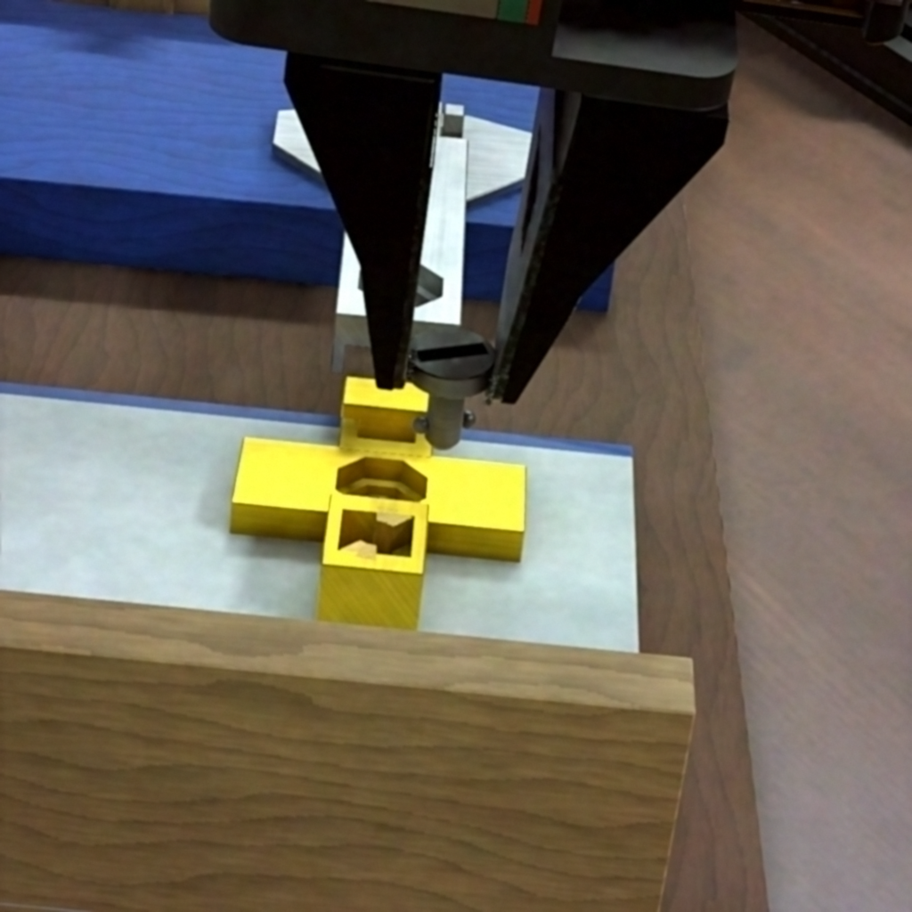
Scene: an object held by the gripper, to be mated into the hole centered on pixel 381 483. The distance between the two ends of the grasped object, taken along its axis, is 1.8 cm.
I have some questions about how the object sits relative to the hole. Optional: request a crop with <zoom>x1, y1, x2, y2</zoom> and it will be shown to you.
<zoom>270, 320, 590, 640</zoom>
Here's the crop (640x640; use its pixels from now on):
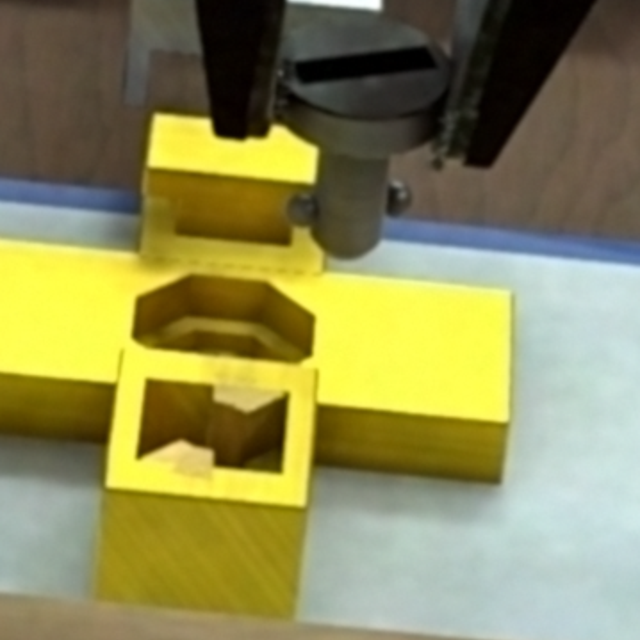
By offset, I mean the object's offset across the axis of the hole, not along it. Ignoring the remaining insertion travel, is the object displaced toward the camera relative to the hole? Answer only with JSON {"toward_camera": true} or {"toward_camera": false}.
{"toward_camera": true}
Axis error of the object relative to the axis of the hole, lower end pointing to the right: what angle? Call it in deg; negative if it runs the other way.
0
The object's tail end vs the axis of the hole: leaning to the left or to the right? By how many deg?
0°
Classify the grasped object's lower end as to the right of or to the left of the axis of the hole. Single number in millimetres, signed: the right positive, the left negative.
9.1
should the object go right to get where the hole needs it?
no
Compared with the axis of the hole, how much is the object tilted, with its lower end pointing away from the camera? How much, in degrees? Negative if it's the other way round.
4
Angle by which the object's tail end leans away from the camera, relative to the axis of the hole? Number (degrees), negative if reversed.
-4
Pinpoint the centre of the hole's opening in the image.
(223, 326)
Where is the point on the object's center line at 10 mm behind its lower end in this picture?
(354, 148)
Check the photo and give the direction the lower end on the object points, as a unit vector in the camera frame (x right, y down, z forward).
[-0.09, 0.79, 0.61]
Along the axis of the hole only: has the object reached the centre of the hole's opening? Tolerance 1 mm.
no
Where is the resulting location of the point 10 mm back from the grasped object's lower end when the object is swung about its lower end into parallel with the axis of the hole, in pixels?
(355, 143)
